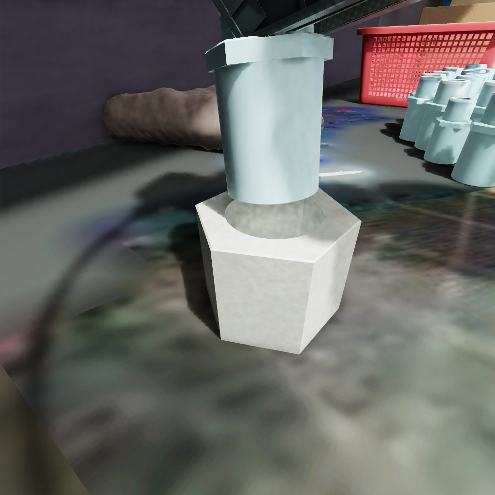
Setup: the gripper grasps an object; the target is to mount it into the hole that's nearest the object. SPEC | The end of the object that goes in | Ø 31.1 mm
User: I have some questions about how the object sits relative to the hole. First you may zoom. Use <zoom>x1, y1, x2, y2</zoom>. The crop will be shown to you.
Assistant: <zoom>140, 0, 430, 290</zoom>
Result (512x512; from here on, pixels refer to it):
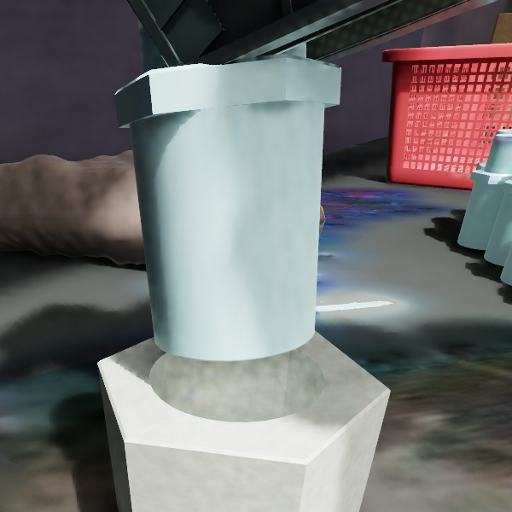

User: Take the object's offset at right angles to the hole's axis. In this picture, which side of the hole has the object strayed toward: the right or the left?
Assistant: It has strayed toward the left.

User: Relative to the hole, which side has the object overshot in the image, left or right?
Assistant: Left

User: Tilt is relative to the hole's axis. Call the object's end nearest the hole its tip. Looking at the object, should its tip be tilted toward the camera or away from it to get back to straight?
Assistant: away

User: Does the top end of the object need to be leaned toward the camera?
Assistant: Yes

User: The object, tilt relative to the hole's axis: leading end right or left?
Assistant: right

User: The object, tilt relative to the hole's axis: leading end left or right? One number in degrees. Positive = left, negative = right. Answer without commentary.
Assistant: -4

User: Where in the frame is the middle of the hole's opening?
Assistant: (235, 373)

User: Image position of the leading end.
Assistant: (233, 334)

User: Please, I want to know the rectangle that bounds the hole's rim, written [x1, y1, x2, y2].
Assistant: [149, 337, 324, 422]

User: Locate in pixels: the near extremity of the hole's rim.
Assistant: (234, 422)

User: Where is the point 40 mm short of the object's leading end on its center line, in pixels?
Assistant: (224, 88)

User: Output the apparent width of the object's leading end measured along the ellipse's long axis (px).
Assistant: 159 px

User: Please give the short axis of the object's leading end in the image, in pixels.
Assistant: 48 px

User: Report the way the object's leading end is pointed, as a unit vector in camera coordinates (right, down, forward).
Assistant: [0.08, 0.87, 0.48]

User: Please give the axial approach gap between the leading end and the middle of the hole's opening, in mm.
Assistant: 8.7 mm

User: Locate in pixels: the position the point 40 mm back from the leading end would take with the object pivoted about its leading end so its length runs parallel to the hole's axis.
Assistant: (243, 85)

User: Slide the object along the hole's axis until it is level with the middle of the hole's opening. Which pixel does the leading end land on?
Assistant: (231, 373)

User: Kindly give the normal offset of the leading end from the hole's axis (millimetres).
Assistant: 0.8 mm

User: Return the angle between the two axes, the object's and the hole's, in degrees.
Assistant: 8 degrees
